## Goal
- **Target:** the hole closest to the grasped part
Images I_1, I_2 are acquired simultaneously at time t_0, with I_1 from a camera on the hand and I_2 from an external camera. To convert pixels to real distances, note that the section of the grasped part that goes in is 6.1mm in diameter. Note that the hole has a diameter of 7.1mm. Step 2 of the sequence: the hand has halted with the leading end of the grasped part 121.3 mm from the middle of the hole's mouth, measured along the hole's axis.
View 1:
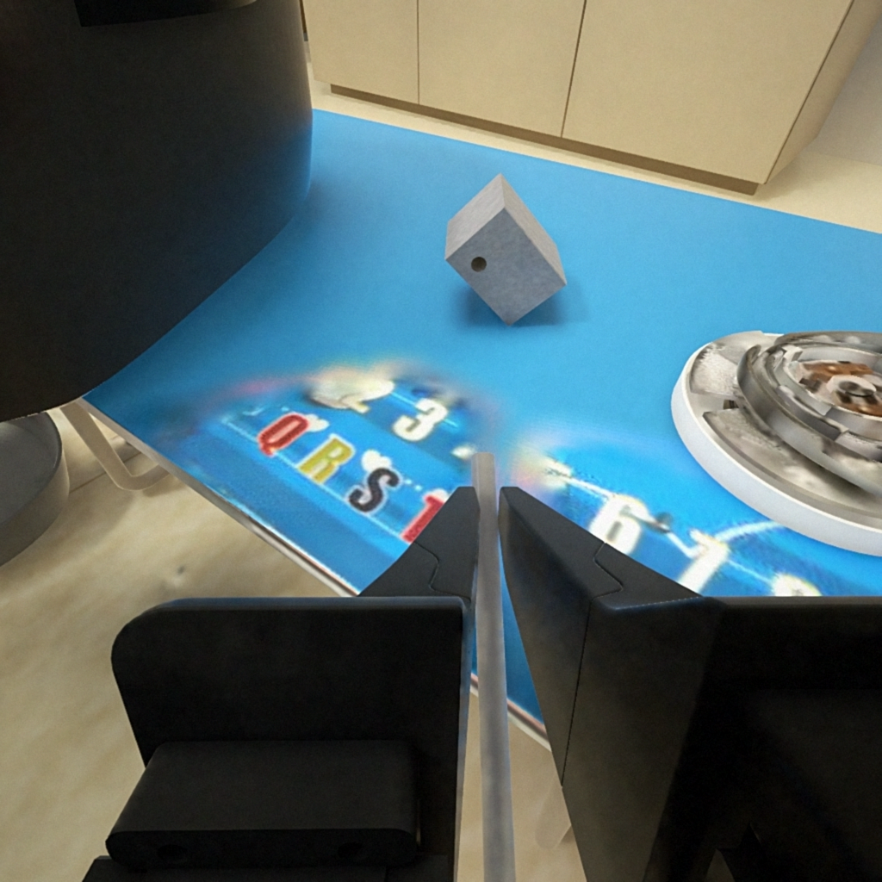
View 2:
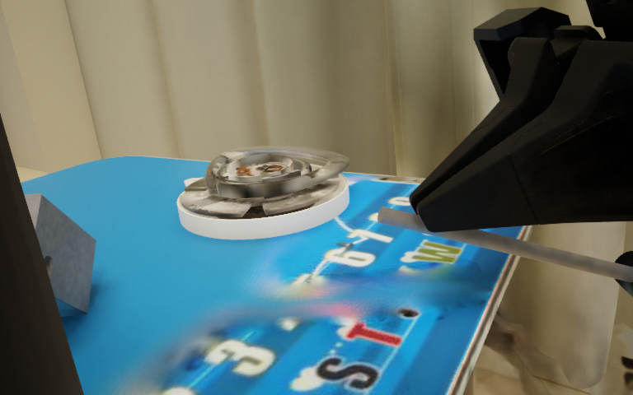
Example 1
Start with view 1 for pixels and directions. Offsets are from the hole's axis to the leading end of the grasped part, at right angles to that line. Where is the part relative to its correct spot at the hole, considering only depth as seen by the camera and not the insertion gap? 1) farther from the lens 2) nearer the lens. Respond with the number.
2

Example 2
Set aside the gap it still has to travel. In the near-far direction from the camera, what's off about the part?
It's too near the camera.

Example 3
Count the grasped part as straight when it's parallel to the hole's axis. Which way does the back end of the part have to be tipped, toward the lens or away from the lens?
Toward the lens

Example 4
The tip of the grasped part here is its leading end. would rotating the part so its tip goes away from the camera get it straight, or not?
yes

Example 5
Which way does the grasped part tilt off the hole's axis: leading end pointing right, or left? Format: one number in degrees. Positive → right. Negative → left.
-1

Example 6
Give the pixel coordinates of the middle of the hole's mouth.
[478, 264]

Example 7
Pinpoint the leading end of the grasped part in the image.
[482, 455]

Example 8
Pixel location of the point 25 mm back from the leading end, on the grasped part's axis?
[487, 554]

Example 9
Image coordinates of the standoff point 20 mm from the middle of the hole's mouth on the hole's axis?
[479, 286]

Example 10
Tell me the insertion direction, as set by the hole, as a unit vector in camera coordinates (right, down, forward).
[0.04, -0.73, 0.69]

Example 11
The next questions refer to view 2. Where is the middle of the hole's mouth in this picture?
[48, 265]

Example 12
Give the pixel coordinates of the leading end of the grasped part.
[380, 214]

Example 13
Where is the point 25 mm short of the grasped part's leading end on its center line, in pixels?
[444, 229]

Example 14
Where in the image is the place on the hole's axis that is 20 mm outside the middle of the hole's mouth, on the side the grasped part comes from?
[103, 260]

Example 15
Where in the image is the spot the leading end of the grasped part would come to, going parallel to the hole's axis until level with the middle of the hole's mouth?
[41, 245]

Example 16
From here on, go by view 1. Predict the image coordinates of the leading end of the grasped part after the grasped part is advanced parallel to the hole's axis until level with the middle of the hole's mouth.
[478, 246]

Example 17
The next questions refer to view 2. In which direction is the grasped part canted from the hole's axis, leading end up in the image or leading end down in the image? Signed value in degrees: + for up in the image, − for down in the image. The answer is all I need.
18

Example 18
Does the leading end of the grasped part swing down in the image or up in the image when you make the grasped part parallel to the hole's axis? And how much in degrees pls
18 degrees down
